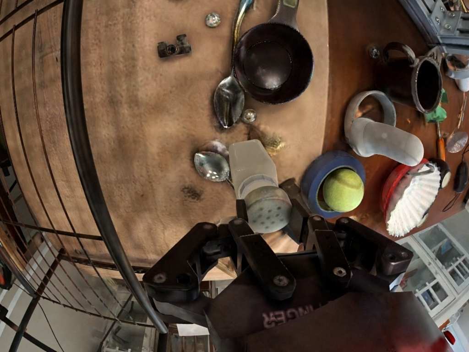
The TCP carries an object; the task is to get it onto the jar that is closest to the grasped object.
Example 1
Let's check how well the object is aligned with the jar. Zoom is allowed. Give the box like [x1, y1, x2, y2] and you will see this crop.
[220, 150, 320, 250]
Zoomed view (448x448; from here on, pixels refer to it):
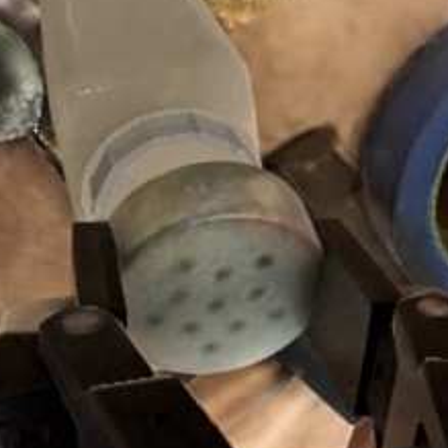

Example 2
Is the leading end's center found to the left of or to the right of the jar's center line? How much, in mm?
Right, 1.9 mm

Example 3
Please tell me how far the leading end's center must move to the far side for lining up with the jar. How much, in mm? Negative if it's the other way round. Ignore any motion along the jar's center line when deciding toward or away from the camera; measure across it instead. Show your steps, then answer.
Leading end at (203, 245), jar at (181, 211)
Gap along the axis ≈ 10.3 mm
Pushed straight on, it lands at (193, 215)
Its miss has a component of 7.9 px to the far side
Scale that way ≈ 4.13 px/mm
Offset = 7.9 / 4.13 = 1.9 mm
Final answer: -1.9

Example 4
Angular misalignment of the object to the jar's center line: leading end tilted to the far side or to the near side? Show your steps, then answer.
If it were straight, the object would be seen about 37° from end-on
It's seen about 41° from end-on
Its rear end leans 41 - 37 = 4° to the far side, so its leading end points to the near side
Final answer: Near side
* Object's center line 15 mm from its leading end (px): (217, 299)
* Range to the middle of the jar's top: 18.1 cm
